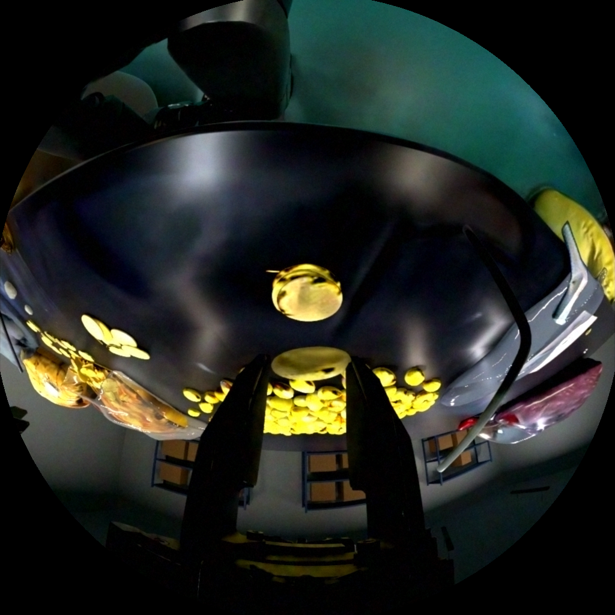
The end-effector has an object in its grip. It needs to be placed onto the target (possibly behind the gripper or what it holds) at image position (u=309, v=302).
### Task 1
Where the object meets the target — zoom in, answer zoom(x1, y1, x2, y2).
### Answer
zoom(220, 230, 380, 390)
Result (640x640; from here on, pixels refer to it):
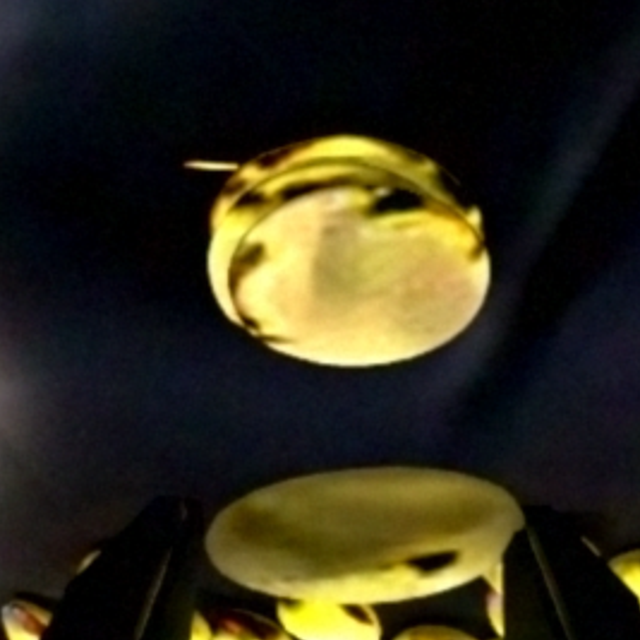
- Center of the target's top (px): (356, 291)
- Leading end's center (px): (364, 528)
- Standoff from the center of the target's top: 33.4 mm
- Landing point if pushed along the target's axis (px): (359, 289)
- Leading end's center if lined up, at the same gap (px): (360, 529)
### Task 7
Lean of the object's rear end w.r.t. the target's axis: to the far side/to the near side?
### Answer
Far side
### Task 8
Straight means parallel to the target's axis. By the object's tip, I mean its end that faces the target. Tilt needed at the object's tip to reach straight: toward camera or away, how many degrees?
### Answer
Away, 3.8°
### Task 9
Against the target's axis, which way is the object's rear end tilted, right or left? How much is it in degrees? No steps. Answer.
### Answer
Right, 2.8°
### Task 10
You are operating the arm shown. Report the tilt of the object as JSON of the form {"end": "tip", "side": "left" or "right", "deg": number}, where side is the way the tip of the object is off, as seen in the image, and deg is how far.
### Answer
{"end": "tip", "side": "left", "deg": 2.8}
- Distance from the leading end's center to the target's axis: 0.5 mm
